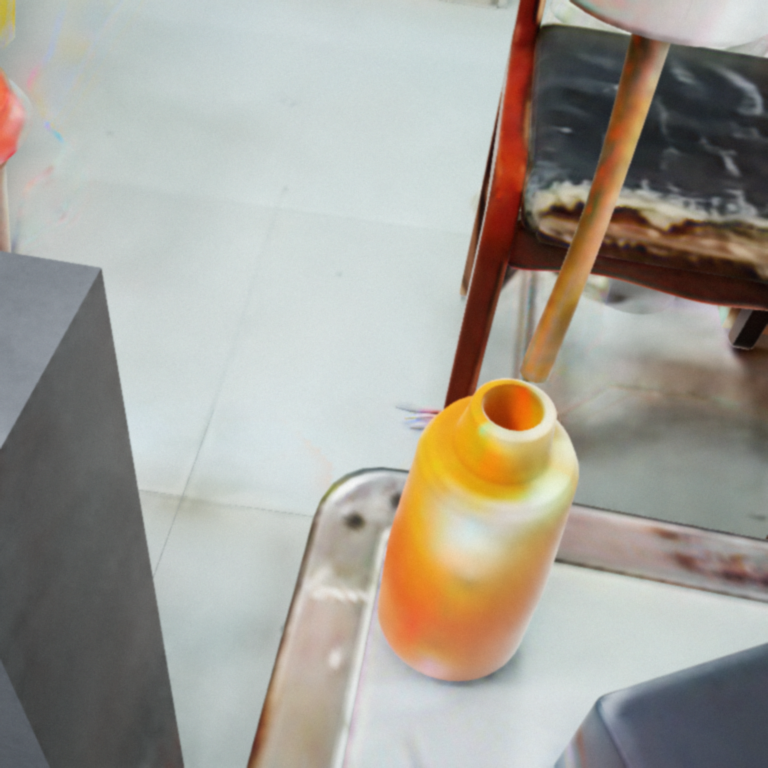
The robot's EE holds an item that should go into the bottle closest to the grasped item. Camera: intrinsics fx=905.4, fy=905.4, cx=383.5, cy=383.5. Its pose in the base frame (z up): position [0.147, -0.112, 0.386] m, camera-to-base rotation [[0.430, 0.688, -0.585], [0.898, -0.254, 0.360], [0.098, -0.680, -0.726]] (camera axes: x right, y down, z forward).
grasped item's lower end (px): (533, 375)
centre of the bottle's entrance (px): (513, 407)
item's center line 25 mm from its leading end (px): (563, 292)
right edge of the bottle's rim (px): (544, 417)
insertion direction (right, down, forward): [-0.10, 0.68, 0.73]
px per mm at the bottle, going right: 4.3
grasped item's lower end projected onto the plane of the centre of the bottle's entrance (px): (522, 412)
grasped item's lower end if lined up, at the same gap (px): (525, 370)
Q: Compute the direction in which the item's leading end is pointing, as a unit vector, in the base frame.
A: [-0.02, -0.01, -1.00]
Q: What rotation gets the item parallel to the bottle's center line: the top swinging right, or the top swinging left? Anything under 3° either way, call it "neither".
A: neither
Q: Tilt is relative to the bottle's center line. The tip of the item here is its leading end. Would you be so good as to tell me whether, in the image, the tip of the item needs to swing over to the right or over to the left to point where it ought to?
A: It needs to swing 2° over to the right.
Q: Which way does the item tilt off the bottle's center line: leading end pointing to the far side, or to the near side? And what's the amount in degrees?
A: 0°
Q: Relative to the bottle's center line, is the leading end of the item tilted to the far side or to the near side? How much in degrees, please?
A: 0°
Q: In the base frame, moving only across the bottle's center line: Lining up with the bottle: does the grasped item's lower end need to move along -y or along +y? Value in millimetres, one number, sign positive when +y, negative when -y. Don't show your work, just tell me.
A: -1
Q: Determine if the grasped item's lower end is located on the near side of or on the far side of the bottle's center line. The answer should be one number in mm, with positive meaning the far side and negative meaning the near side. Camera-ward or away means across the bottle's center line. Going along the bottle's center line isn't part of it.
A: -1
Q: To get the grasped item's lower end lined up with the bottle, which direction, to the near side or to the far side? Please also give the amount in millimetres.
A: far side, 1 mm
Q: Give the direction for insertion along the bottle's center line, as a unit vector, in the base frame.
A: [0.00, 0.00, -1.00]
